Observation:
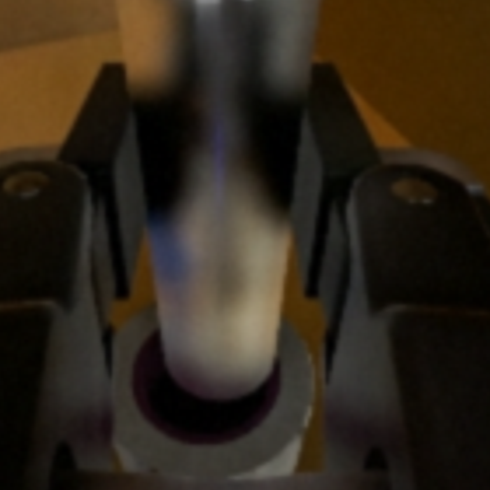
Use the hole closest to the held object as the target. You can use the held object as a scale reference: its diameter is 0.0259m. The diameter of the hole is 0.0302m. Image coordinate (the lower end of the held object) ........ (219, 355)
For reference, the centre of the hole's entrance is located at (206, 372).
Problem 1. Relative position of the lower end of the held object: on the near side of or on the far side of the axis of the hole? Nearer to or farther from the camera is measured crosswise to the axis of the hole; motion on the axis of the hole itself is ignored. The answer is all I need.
far side
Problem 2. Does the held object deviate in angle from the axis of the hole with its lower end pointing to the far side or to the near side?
near side
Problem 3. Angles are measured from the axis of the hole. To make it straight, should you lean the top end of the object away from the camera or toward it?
toward
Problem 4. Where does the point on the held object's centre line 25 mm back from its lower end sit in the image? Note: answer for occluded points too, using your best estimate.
(219, 285)
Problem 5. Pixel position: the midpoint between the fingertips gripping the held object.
(218, 120)
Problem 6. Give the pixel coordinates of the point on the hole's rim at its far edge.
(204, 319)
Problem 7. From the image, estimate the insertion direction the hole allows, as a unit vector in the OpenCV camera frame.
[0.02, 0.64, 0.77]
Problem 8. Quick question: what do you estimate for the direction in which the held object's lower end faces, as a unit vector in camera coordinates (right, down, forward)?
[0.01, 0.69, 0.73]
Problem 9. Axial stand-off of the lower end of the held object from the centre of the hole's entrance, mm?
1.1 mm
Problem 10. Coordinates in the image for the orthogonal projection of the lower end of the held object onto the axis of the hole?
(205, 370)
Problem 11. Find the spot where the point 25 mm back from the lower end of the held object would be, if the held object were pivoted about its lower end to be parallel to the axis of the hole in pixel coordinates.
(218, 291)
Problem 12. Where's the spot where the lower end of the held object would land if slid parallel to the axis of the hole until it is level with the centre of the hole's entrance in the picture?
(219, 357)
